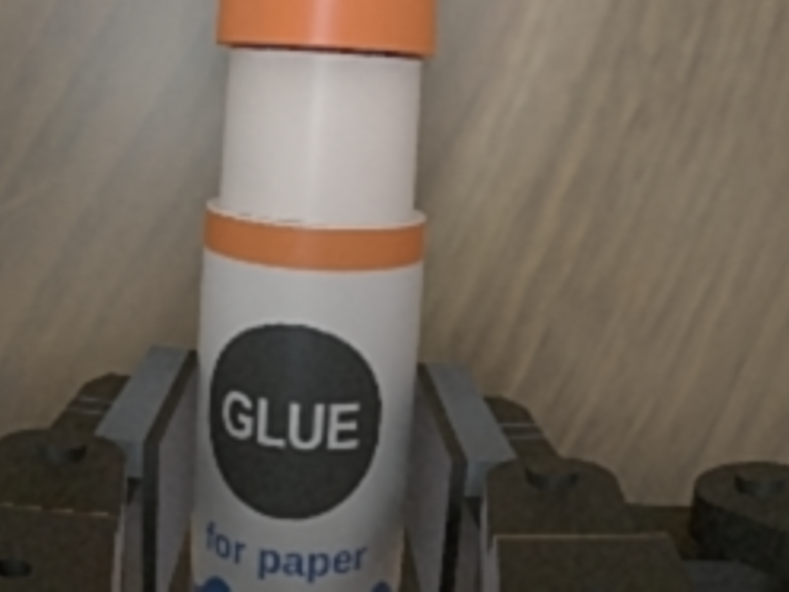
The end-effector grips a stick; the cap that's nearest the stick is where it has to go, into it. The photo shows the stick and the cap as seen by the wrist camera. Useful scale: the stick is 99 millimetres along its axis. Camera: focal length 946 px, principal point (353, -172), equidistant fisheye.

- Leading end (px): (325, 56)
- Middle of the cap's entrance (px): (325, 51)
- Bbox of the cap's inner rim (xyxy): [227, 43, 424, 56]
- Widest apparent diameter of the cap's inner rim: 198 px
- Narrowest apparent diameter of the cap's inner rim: 7 px
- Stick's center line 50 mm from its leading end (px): (303, 425)
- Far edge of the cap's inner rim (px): (325, 54)
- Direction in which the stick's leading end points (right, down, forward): [0.06, -0.96, 0.27]
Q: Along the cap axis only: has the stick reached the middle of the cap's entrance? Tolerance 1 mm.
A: Yes
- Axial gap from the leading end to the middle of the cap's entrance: 1 mm
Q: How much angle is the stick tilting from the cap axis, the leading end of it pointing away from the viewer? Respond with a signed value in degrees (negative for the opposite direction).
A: 0
